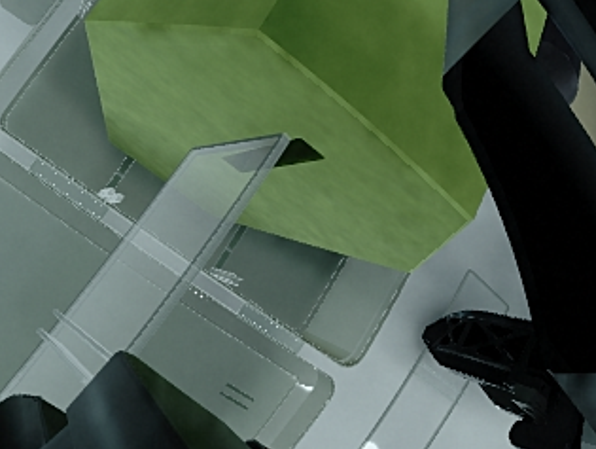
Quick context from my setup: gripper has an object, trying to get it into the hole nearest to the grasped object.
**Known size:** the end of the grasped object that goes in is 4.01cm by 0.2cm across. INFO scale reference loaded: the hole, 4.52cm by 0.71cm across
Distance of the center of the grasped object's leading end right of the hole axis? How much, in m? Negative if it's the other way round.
-0.0076
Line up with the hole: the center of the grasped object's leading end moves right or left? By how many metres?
Right, 0.0076 m
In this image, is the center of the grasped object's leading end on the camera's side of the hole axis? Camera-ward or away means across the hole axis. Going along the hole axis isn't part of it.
Yes
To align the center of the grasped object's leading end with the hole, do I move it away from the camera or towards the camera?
Away
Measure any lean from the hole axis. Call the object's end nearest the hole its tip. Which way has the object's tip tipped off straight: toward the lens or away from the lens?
Away from the lens, by 5.7°.
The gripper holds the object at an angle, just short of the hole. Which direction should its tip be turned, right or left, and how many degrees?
Left, 2.8 degrees
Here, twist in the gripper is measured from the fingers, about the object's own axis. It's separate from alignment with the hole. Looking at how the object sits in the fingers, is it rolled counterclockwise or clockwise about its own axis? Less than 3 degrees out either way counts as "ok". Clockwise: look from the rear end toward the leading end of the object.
Clockwise
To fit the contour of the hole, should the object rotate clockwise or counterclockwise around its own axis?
Counterclockwise
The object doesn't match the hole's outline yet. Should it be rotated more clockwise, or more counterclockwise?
It should be rotated more counterclockwise.
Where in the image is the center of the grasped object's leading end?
(234, 143)
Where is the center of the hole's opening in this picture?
(266, 158)
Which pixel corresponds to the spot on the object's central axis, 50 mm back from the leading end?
(93, 332)
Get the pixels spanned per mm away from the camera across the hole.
1.3
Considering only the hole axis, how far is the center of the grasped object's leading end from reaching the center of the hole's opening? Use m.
0.0033 m
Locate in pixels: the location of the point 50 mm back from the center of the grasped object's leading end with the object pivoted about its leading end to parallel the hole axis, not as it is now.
(104, 339)
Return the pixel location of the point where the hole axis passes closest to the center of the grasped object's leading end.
(258, 169)
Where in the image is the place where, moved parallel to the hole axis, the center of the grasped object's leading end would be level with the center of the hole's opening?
(242, 131)
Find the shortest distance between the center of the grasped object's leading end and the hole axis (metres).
0.0103 m
